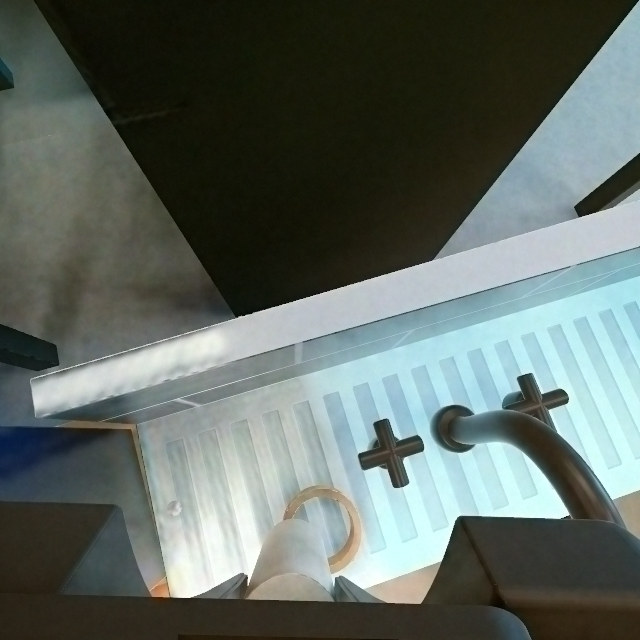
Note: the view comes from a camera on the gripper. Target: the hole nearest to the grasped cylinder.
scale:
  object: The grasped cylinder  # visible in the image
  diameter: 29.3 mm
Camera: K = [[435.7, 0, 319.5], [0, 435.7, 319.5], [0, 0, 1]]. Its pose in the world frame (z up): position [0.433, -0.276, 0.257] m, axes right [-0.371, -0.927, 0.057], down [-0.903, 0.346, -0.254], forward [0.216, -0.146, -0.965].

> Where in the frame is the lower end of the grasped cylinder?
(293, 552)
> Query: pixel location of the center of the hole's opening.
(322, 531)
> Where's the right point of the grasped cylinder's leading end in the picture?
(324, 552)
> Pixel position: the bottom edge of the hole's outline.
(322, 567)
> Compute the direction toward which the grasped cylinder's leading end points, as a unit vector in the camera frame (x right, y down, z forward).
[-0.05, 0.27, 0.96]
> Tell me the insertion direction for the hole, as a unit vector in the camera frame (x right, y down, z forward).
[-0.06, 0.25, 0.97]
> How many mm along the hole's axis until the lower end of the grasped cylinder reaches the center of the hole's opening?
Hard to tell from nearly end-on: probably 0 to 24 mm. A side view would help.
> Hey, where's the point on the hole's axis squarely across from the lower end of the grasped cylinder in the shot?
(324, 537)
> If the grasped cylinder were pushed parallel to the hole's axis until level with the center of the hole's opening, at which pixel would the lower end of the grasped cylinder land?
(293, 544)
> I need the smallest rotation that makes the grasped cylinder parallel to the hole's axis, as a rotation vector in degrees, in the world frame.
[0, -1, 0]
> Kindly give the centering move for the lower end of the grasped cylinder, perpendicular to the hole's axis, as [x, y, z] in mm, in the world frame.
[0.3, -15.6, 0.0]
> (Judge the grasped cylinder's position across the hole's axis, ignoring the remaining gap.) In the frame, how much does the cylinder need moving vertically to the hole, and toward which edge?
6.1 mm, toward the top edge
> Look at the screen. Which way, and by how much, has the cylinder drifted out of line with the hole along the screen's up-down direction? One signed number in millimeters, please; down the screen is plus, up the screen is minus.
+6.1 mm
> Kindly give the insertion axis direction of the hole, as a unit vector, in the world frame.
[0.00, 0.00, -1.00]
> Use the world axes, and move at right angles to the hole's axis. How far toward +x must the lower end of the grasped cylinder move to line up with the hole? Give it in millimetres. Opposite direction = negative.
0.3
